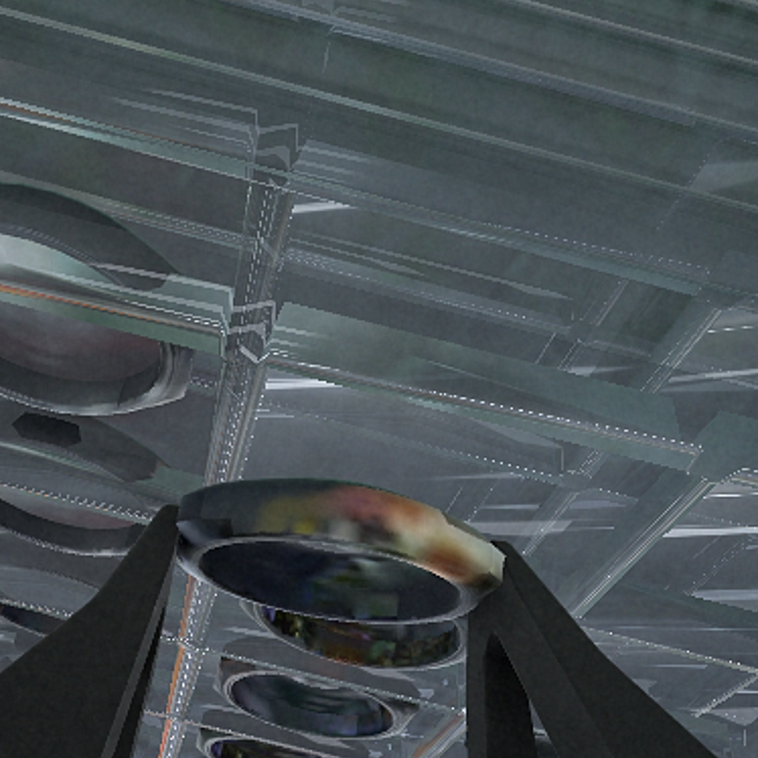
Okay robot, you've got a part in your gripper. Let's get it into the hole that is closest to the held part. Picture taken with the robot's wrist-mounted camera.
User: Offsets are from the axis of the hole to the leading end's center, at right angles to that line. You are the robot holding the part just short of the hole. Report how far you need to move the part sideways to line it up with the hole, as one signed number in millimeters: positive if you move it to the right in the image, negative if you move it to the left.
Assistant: +13.9 mm
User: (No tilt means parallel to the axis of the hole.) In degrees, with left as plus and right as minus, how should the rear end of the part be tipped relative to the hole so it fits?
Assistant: +3.0°
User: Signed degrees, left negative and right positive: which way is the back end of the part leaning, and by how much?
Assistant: +3.0°
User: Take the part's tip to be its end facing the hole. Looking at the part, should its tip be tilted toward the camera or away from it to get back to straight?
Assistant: away
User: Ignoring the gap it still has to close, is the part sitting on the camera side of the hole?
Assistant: Yes
